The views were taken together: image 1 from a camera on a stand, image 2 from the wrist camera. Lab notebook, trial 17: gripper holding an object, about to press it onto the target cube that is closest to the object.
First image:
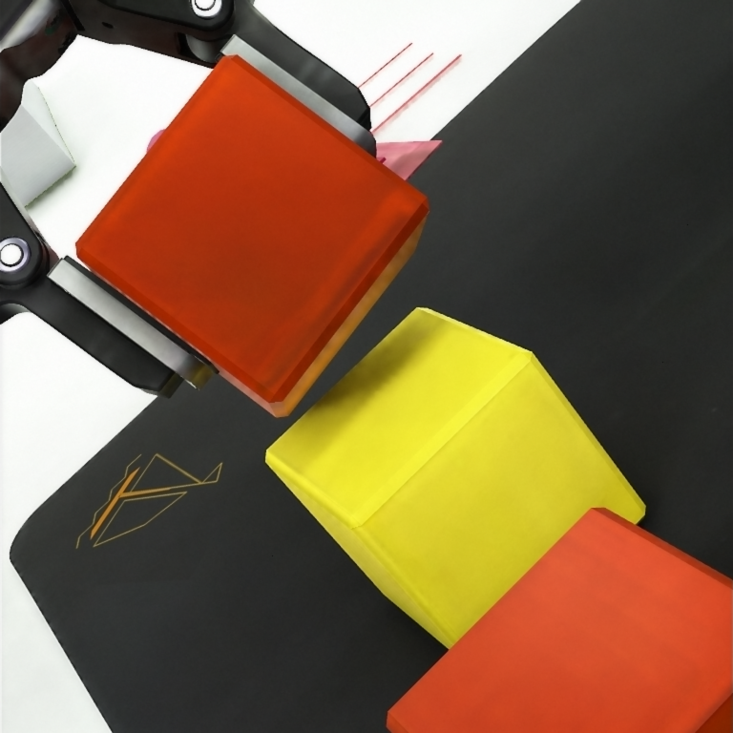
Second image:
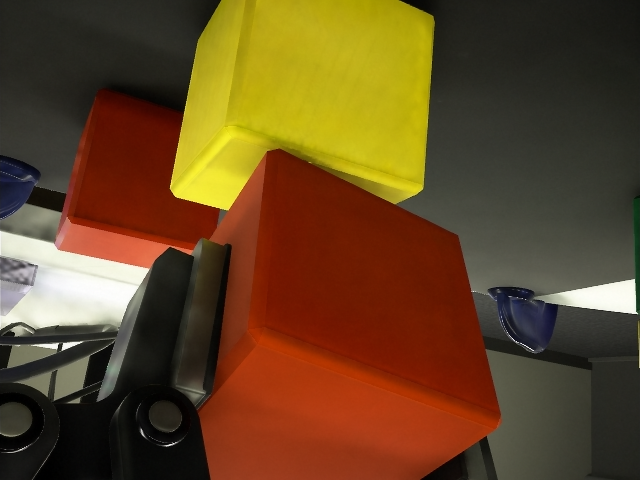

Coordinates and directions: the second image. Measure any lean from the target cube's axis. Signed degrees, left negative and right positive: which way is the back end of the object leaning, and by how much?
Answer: +3°

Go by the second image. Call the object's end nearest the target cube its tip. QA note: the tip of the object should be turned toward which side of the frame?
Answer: Right

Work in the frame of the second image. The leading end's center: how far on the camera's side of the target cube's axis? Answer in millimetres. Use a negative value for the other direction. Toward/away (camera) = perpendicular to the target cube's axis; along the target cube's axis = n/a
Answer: 3

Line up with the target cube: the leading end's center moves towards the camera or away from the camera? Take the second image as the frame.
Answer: away

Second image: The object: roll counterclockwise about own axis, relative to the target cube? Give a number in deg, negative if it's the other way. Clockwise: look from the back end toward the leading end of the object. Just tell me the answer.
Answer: -2

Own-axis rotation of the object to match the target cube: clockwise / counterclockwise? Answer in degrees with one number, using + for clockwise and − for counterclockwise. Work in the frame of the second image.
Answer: -2

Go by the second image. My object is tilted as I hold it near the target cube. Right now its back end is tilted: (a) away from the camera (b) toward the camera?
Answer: b

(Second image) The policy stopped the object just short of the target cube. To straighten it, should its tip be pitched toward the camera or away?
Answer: Its tip should be pitched toward the camera.
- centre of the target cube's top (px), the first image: [386, 403]
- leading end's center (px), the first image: [354, 320]
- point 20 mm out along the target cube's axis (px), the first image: [330, 335]
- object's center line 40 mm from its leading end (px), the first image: [199, 203]
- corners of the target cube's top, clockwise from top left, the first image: [260, 452], [418, 302], [528, 349], [349, 522]
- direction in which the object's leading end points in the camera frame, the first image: [0.80, 0.60, -0.03]
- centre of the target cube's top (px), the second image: [287, 195]
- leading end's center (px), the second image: [315, 258]
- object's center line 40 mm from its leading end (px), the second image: [313, 404]
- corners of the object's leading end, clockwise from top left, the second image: [272, 141], [461, 233], [346, 345], [180, 282]
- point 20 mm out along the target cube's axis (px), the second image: [277, 273]
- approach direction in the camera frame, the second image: [0.11, -0.95, 0.28]
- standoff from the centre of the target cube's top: 16 mm
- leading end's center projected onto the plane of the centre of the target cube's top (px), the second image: [322, 196]
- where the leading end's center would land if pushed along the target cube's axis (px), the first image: [397, 374]

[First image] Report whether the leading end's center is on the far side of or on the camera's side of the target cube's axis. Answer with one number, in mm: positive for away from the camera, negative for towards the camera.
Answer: 7

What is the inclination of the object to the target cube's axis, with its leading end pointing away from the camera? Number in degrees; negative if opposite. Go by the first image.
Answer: -28

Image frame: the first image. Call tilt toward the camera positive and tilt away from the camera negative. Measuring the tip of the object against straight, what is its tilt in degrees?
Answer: +28°

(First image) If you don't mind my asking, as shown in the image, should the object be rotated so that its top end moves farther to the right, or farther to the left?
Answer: Its top end should move 14° farther to the right.

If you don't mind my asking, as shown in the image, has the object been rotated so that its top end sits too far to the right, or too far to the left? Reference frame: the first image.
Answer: Its top end sits 14° too far to the left.
